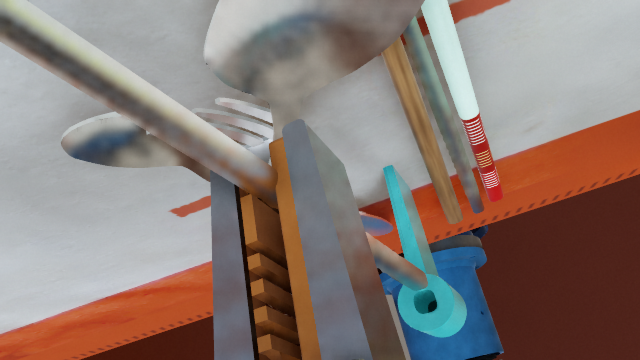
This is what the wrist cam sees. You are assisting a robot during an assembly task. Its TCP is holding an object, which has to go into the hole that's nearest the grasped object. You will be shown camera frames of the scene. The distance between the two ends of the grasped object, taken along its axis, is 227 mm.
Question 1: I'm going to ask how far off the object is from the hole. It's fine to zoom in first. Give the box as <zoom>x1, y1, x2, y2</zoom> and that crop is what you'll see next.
<zoom>370, 250, 470, 350</zoom>
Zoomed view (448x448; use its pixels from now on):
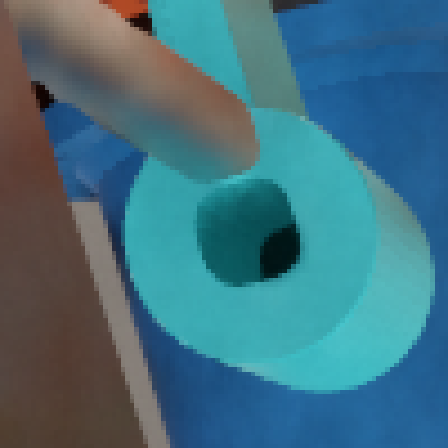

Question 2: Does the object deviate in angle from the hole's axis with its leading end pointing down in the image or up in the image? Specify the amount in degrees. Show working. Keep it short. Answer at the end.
Leading end at (220, 141)
30 mm back along its center line: (83, 52)
If it were straight, that would be at (106, 59)
The difference has a component of 8.3 px up in the image
At about 18.07 px/mm, that's 8.3 / 18.07 = 0.5 mm
Its back end leans asin(0.5 / 30) = 1° that way, so its leading end points down in the image
Answer: 1 deg down

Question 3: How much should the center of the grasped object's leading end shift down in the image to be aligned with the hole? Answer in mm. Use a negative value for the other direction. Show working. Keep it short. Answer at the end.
Leading end at (220, 141), hole at (247, 232)
Gap along the axis ≈ 21.6 mm
Pushed straight in, it lands at (282, 186)
Its miss has a component of 44.0 px up in the image
Scale that way ≈ 14.09 px/mm
Offset = 44.0 / 14.09 = 3.1 mm
Answer: 3.1

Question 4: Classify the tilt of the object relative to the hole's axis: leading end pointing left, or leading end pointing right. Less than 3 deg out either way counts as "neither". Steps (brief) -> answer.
Leading end at (220, 141)
30 mm back along its center line: (83, 52)
If it were straight, that would be at (106, 59)
The difference has a component of 23.2 px left
At about 17.81 px/mm, that's 23.2 / 17.81 = 1.3 mm
Its back end leans asin(1.3 / 30) = 2° that way, so its leading end points right
Answer: neither

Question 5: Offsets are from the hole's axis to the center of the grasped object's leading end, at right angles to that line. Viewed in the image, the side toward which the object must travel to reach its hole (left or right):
Left

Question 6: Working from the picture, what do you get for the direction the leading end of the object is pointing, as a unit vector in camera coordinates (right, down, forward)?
[0.39, 0.31, 0.87]

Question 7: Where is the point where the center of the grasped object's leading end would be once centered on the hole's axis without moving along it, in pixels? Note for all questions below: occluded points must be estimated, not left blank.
(181, 192)
